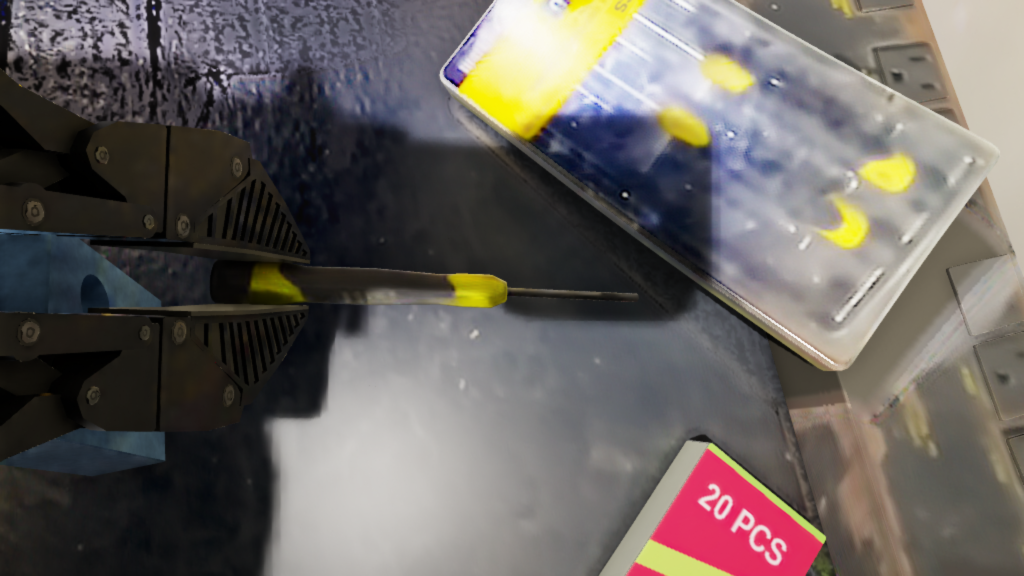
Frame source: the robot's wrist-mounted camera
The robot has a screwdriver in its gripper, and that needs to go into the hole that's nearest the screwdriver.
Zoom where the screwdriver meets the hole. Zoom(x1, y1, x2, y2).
zoom(0, 40, 460, 500)
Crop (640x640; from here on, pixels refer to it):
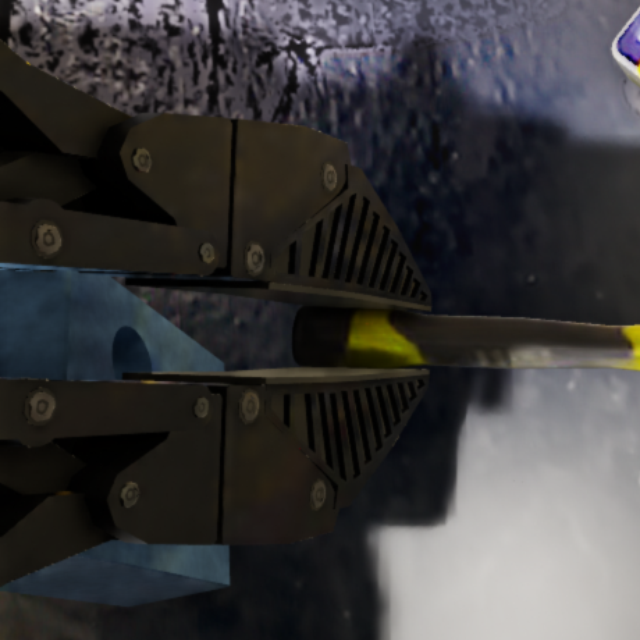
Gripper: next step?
Swing the screwdriver's rear end 12° toward the top of the picture, pivoting on its leading end. Then guide it straight in.
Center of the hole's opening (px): (132, 364)
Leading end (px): (300, 335)
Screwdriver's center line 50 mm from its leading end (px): (520, 344)
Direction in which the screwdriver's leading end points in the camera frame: [-0.99, -0.04, -0.16]
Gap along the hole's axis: 36 mm
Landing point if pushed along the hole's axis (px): (131, 362)
